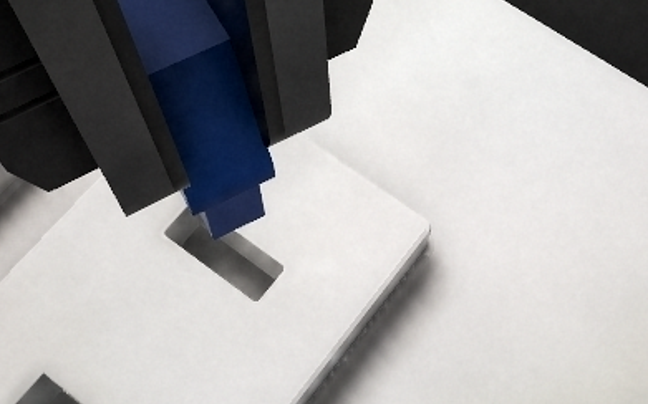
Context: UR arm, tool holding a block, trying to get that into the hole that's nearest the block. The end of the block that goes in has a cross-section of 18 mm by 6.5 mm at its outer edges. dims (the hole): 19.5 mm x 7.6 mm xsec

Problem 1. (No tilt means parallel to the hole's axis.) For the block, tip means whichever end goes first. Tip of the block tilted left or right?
Right
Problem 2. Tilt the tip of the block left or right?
Left
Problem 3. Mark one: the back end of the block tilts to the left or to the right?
left
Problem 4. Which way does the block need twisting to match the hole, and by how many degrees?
Counterclockwise, 25°
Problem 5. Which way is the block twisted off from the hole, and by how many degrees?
Clockwise, 25°
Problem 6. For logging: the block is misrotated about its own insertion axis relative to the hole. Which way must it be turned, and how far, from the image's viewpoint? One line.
counterclockwise 25 degrees
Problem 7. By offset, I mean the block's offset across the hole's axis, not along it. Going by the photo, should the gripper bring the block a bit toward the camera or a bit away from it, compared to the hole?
A bit away from the camera, 6.0 mm.
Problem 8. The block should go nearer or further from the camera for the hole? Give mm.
Further, 6.0 mm.
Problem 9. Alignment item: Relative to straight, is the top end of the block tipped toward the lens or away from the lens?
The top end is tipped 4° away from the lens.
